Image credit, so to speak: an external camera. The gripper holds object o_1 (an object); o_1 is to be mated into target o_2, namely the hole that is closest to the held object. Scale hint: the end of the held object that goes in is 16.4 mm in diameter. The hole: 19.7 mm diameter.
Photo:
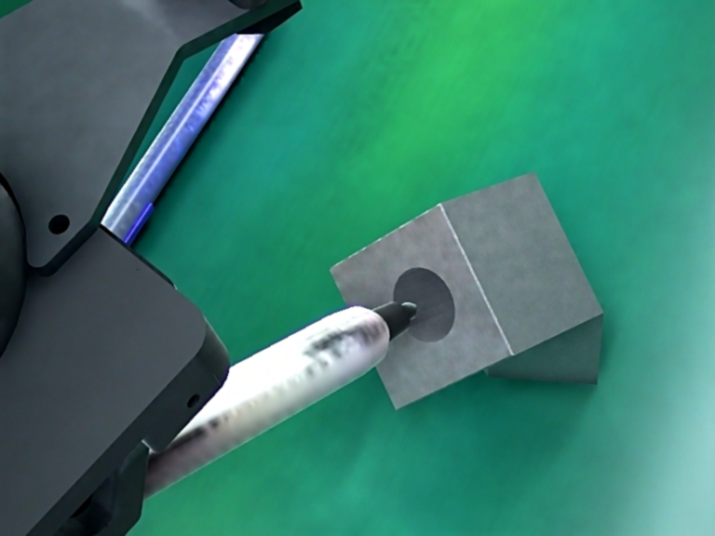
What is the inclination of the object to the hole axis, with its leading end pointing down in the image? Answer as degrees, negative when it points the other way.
-5
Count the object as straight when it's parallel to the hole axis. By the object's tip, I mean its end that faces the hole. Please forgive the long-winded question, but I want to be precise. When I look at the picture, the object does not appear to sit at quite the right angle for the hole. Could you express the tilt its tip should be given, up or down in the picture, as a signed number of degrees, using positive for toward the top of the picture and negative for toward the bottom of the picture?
-5°
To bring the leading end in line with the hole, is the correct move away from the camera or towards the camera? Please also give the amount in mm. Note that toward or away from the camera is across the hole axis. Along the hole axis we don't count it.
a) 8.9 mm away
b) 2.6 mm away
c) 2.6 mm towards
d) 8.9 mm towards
b
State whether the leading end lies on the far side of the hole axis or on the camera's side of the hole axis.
camera's side
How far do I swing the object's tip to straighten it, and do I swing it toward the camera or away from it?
5°, away from the camera
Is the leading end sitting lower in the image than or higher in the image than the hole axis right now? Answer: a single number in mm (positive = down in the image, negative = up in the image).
-0.3
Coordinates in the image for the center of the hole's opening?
[423, 305]
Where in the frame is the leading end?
[414, 307]
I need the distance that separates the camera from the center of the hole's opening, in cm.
41.8 cm
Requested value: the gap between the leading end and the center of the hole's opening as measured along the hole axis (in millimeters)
6.6 mm
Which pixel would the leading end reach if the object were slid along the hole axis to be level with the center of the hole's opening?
[430, 301]
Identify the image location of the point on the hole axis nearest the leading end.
[407, 311]
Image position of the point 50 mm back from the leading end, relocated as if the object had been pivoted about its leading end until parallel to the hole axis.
[280, 362]
